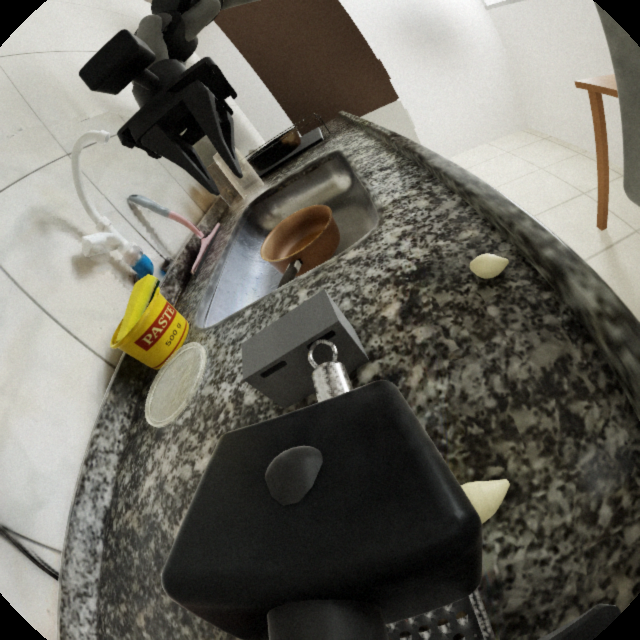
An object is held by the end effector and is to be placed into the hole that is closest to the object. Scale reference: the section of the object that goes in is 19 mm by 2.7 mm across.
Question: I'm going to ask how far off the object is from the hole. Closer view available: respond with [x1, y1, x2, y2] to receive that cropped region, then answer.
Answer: [260, 320, 360, 420]
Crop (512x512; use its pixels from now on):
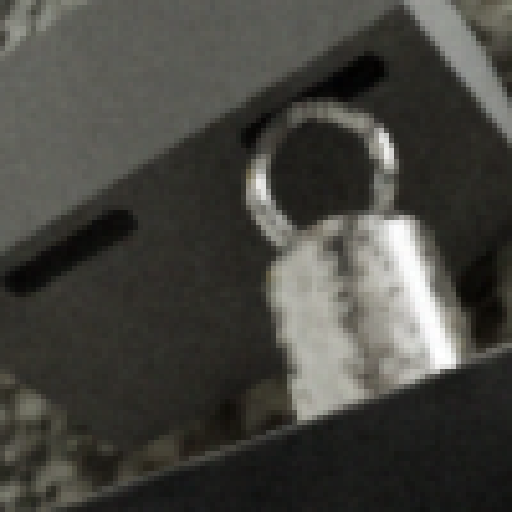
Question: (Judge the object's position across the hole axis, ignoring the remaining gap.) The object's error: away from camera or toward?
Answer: Toward the camera.
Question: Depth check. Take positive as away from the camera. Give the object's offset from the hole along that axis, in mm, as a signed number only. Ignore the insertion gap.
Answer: -2.4
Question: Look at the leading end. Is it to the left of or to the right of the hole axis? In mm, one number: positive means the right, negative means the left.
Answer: -1.8
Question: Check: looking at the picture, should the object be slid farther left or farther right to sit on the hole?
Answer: Farther right
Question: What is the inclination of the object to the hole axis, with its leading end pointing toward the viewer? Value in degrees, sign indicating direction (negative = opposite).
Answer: +6
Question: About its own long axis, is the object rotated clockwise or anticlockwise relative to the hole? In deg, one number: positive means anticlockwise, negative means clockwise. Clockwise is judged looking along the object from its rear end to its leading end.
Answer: -13
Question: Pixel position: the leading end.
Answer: [297, 104]
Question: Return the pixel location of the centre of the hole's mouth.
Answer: [312, 104]
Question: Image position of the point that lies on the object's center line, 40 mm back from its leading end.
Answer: [379, 361]
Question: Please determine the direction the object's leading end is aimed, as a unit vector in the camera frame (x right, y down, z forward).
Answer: [-0.23, -0.67, 0.71]
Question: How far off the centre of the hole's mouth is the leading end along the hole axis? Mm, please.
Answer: 1.5 mm
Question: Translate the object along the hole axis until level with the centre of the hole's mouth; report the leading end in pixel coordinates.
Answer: [295, 96]
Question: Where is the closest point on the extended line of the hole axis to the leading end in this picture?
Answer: [315, 112]
